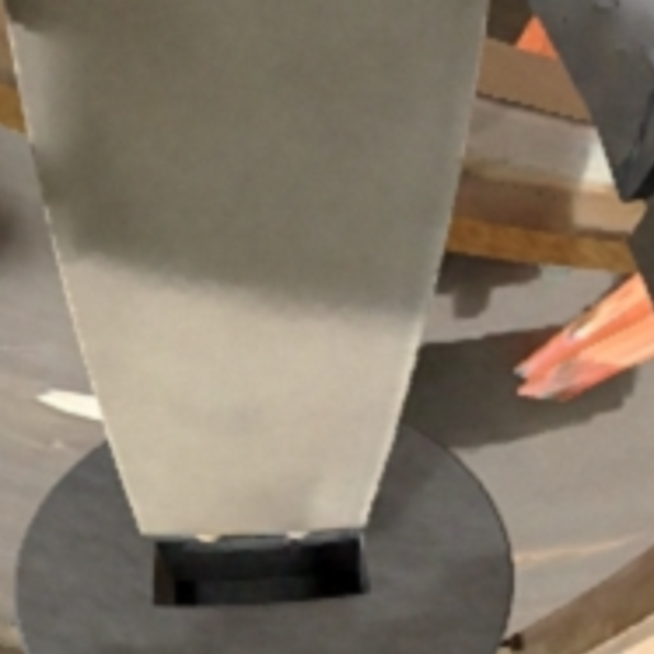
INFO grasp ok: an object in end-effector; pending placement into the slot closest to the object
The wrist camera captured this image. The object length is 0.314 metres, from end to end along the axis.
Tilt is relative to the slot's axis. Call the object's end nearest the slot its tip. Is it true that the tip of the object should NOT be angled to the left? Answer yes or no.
yes
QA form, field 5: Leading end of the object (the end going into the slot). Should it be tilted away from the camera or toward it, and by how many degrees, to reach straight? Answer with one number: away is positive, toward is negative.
-5°
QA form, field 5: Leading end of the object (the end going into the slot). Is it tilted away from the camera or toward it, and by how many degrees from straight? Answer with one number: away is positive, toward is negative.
5°
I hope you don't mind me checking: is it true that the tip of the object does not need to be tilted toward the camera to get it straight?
No
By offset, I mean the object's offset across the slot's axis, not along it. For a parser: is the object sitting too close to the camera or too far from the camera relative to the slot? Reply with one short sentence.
It is too far from the camera.
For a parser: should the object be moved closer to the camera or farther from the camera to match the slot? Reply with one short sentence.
It should be moved closer to the camera.
